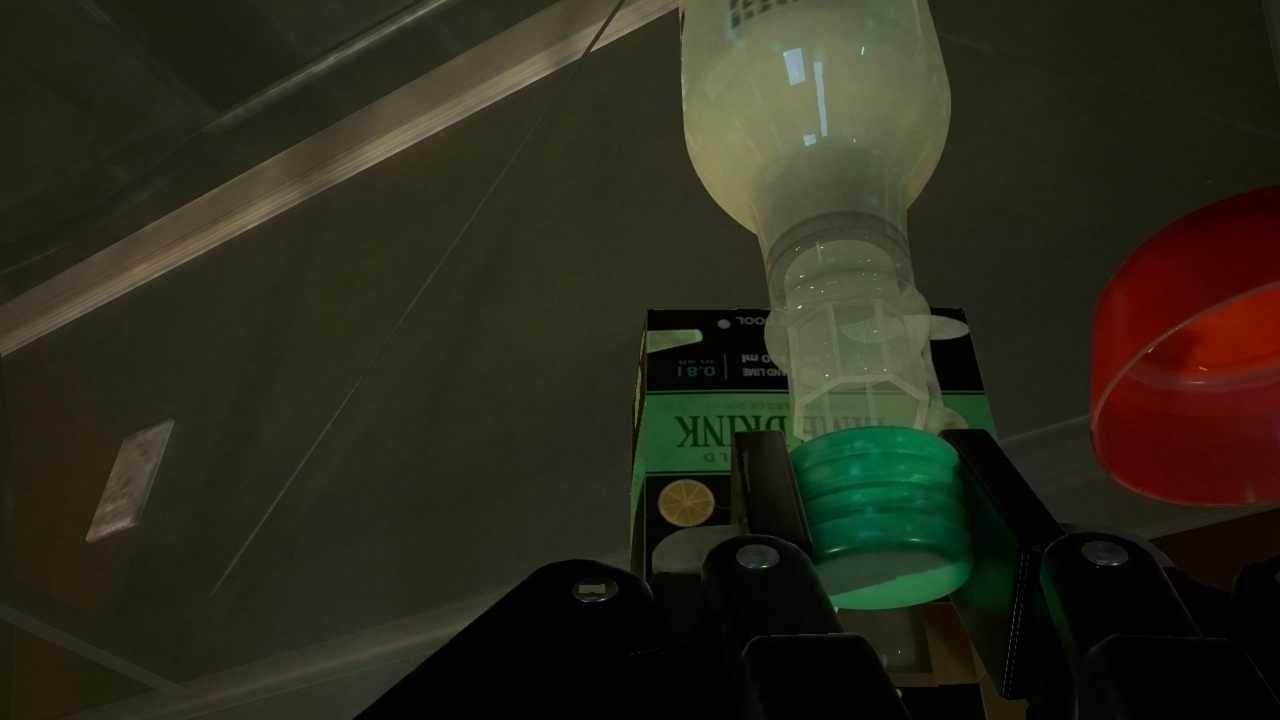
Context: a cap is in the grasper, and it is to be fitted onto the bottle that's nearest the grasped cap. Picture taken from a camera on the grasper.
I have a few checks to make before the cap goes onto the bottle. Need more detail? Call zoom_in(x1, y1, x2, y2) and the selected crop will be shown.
zoom_in(710, 260, 1060, 610)
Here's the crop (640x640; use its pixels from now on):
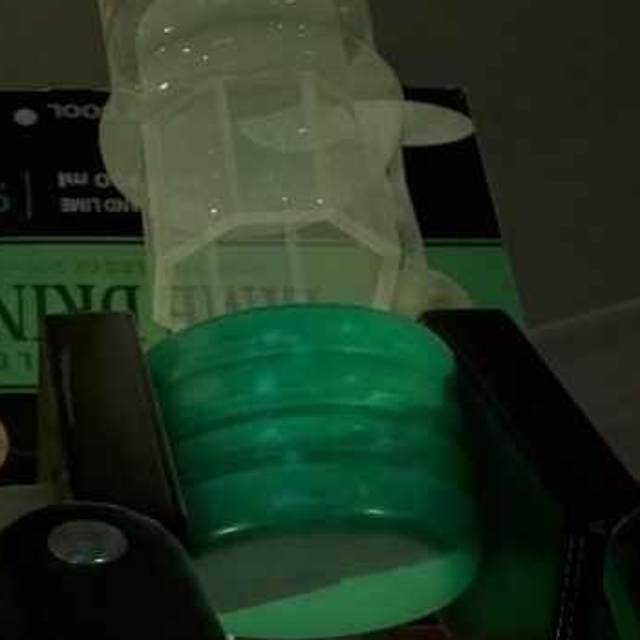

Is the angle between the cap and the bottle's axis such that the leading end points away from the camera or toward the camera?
Toward

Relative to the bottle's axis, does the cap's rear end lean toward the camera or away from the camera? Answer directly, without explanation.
Away

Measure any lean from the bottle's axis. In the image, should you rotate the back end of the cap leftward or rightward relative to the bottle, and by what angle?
Rightward, 2°

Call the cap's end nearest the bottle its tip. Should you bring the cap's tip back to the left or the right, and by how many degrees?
The left, 2°

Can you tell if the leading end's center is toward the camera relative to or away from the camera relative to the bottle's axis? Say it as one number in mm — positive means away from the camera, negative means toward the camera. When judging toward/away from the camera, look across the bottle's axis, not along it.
2.9

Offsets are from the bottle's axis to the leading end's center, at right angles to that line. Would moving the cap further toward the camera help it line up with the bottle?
Yes
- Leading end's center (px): (287, 374)
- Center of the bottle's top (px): (274, 286)
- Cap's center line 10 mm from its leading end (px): (300, 493)
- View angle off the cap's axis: 64°
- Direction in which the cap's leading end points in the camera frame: [0.01, -0.85, 0.52]
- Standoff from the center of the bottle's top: 6.4 mm
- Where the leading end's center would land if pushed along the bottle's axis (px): (277, 307)
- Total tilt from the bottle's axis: 8°
